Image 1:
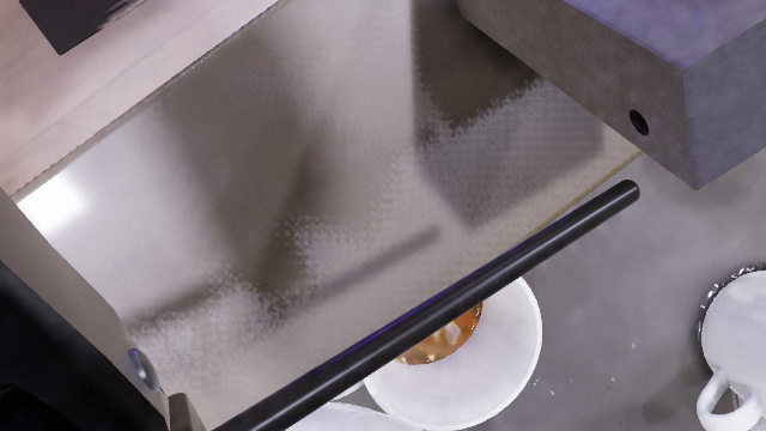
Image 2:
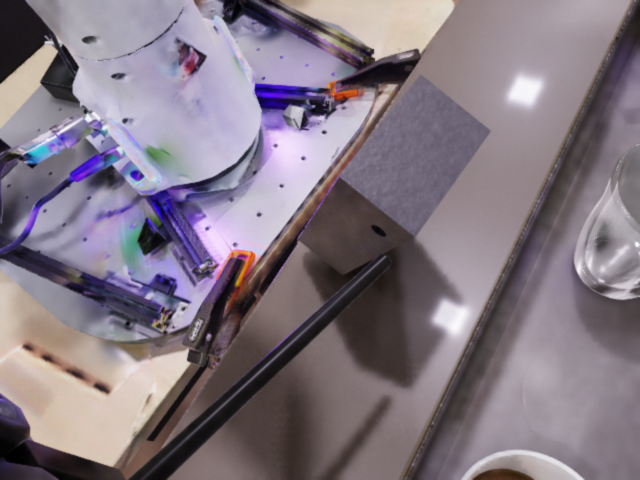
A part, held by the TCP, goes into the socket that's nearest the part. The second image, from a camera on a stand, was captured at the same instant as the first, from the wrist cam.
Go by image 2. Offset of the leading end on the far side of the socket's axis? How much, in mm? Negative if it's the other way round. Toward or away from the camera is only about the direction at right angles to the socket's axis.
-6.9
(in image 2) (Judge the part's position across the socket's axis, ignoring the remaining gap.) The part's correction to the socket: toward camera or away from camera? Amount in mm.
Away from camera, 6.9 mm.
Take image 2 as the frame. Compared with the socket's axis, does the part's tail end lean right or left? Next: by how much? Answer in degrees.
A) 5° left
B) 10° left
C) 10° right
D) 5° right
B
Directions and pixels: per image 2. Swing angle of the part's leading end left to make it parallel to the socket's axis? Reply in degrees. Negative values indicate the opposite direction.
+10
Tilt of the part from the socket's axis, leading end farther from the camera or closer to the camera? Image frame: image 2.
Farther
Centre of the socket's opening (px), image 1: (639, 122)
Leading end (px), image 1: (633, 188)
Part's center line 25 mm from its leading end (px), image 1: (530, 253)
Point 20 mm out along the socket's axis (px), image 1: (549, 177)
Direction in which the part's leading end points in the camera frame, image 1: [0.82, -0.46, 0.32]
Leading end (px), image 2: (386, 258)
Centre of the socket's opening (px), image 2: (378, 230)
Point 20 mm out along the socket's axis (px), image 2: (341, 280)
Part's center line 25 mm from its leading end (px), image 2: (327, 313)
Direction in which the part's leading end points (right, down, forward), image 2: [0.70, -0.57, 0.43]
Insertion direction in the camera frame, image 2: [0.60, -0.76, 0.27]
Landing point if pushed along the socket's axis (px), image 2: (401, 237)
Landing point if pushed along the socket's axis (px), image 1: (669, 165)
